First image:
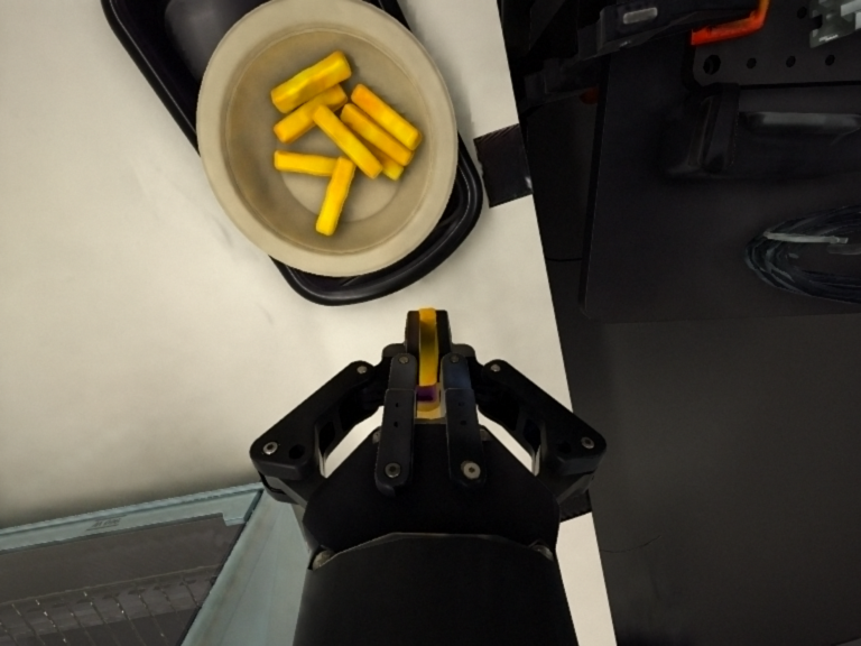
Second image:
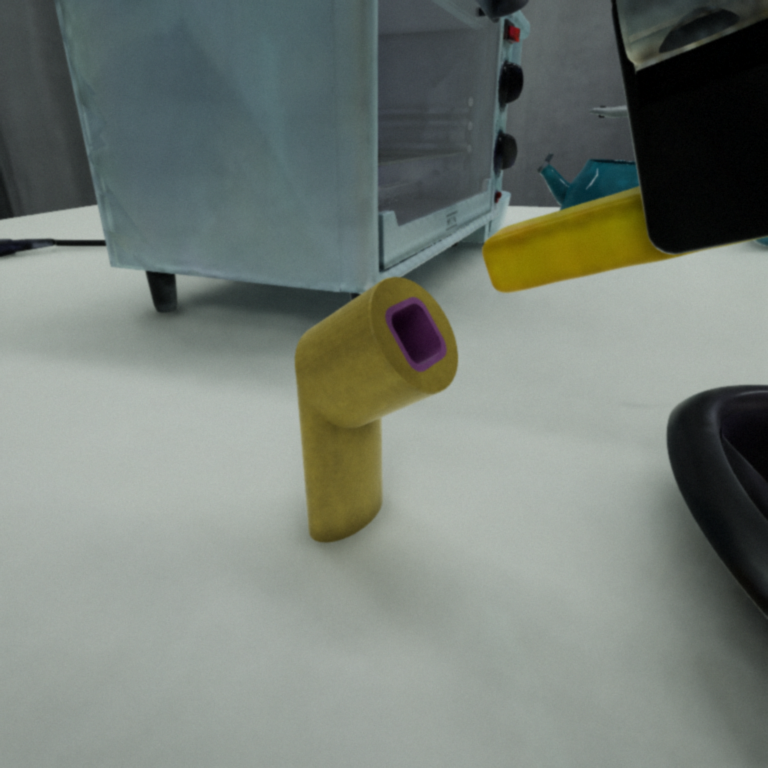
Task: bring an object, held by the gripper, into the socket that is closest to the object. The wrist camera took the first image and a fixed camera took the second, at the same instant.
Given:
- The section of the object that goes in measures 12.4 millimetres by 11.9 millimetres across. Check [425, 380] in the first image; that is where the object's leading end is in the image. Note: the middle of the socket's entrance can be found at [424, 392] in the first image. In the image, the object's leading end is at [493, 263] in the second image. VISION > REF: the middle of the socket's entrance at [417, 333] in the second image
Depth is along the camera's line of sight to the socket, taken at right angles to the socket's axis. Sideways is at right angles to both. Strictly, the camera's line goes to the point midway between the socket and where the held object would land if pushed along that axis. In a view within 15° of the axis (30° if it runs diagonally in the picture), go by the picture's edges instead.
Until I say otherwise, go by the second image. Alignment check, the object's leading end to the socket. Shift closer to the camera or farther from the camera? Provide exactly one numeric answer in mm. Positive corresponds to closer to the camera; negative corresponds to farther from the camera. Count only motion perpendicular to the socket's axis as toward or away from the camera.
-0.4
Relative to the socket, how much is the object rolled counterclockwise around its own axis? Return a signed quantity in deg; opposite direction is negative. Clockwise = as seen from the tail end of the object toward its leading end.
7
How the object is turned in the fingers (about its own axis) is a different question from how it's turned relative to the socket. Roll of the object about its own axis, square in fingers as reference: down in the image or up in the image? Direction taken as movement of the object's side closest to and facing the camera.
down
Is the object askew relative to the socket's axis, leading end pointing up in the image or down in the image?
up
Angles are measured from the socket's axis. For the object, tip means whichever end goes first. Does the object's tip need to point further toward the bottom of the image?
Yes
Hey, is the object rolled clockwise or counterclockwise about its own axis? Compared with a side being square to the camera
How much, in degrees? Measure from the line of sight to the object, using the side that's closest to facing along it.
13° counterclockwise
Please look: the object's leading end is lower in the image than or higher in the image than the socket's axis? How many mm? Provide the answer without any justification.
5.1 mm higher
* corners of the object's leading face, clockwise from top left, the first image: [416, 375], [432, 373], [435, 386], [418, 387]
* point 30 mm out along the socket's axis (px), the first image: [425, 370]
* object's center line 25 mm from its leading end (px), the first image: [426, 351]
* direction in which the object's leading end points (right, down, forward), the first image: [-0.03, 0.79, 0.61]
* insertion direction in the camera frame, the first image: [-0.03, 0.61, 0.79]
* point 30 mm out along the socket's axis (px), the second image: [523, 275]
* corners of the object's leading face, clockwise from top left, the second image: [474, 245], [495, 230], [510, 278], [491, 297]
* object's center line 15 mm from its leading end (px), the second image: [565, 244]
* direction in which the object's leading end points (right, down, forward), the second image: [-0.77, 0.09, 0.63]
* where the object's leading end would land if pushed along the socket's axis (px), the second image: [406, 314]
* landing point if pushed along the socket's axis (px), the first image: [424, 398]
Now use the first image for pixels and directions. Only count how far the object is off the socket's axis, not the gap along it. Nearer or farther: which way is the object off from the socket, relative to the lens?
Nearer
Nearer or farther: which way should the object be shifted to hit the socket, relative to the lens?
Farther
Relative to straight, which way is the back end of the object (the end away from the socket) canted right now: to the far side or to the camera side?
Far side
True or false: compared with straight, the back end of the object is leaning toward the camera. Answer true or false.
false
